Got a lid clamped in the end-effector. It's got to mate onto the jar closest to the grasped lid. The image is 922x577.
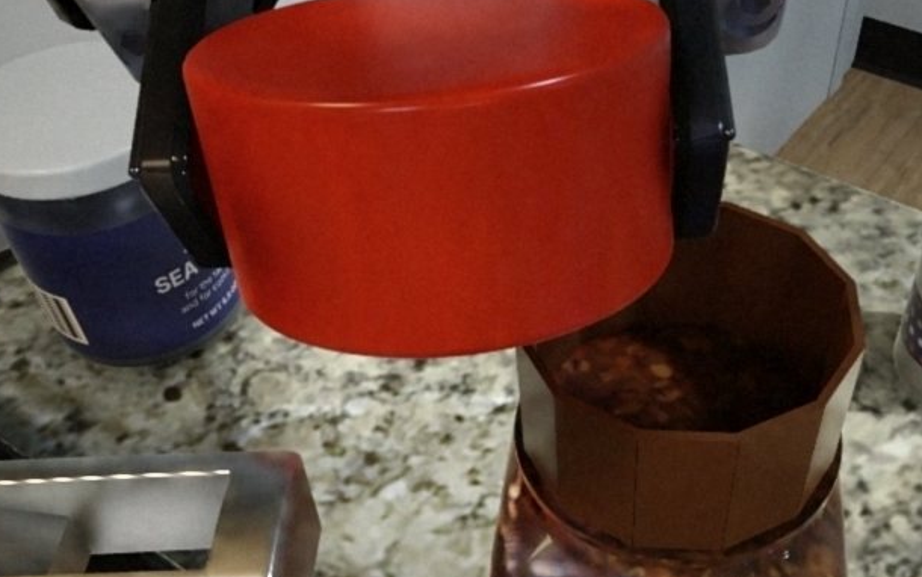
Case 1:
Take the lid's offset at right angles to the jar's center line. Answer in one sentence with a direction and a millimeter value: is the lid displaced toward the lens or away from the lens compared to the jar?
It is displaced 3 mm toward the lens.

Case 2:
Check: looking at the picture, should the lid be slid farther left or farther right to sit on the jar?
Farther right

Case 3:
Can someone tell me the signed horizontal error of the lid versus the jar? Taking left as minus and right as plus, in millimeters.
-31 mm

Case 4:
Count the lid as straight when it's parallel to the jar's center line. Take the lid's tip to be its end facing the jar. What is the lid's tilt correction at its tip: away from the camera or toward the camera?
The tip needs 15.9° away from the camera.

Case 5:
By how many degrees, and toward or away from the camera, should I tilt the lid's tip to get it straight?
15.9 degrees, away from the camera.

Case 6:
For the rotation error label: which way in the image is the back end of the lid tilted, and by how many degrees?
Left, 2.4°

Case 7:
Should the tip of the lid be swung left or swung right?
It should be swung left.
